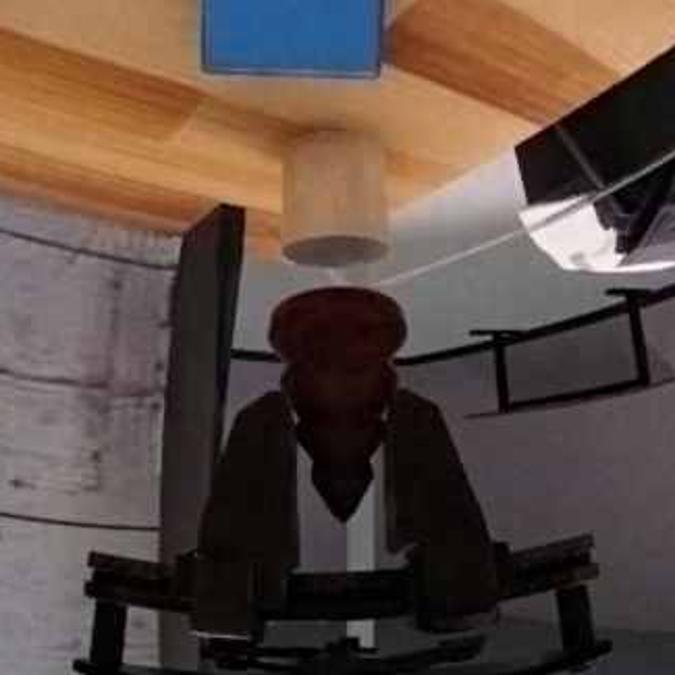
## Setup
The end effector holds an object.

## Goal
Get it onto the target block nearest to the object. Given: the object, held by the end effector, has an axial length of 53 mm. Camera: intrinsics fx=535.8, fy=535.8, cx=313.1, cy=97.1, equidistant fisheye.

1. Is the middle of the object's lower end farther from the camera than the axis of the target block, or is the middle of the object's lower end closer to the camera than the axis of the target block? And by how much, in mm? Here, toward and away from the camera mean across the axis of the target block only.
closer, 2.3 mm
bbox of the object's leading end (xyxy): [275, 281, 397, 330]
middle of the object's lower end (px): x=336, y=308
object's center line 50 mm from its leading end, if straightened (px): x=340, y=508
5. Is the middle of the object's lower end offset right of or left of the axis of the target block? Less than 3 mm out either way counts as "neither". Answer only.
neither
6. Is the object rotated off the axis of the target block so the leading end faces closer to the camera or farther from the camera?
farther
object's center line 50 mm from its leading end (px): x=343, y=511
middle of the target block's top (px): x=335, y=254
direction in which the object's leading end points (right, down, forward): [-0.01, -0.69, 0.73]
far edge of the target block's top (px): x=336, y=268
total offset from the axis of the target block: 2.3 mm
